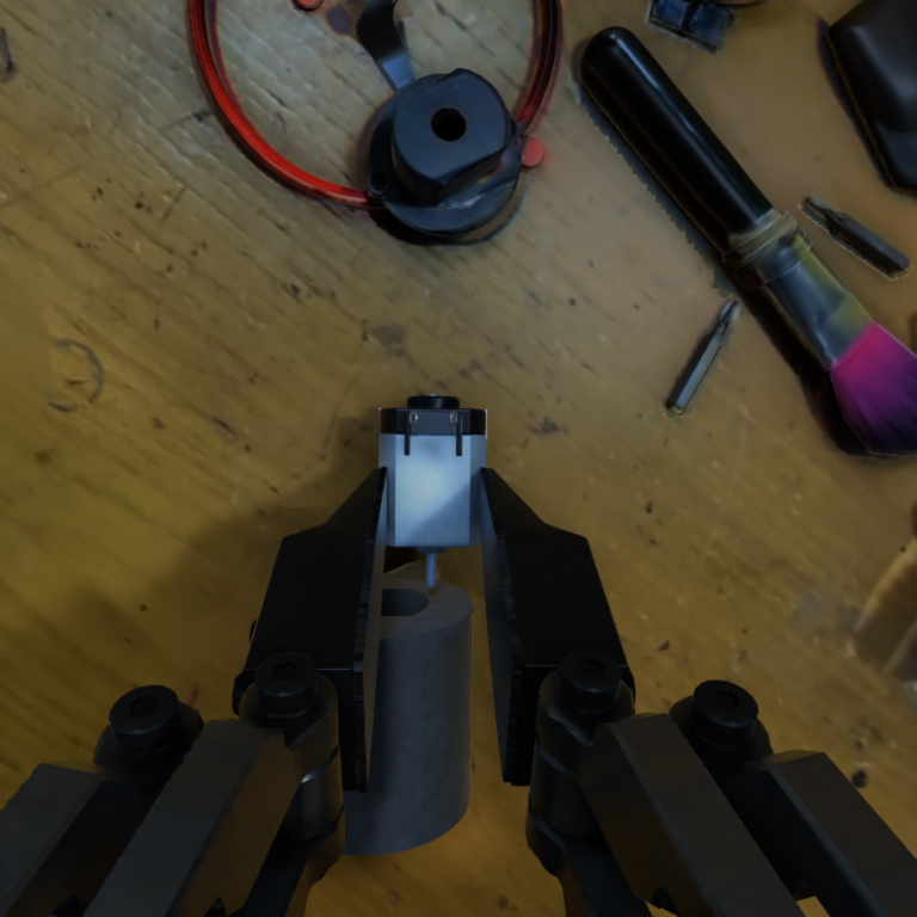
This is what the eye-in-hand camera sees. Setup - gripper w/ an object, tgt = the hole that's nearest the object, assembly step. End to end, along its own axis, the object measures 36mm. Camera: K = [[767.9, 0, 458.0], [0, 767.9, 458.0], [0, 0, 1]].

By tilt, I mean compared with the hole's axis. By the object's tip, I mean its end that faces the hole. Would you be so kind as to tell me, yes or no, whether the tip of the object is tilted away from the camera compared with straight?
No
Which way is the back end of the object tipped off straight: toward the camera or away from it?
The back end is tipped away from the camera.
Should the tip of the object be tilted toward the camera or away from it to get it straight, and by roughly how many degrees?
Away from the camera, 7°
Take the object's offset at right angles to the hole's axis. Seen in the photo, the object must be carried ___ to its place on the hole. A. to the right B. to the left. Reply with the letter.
B
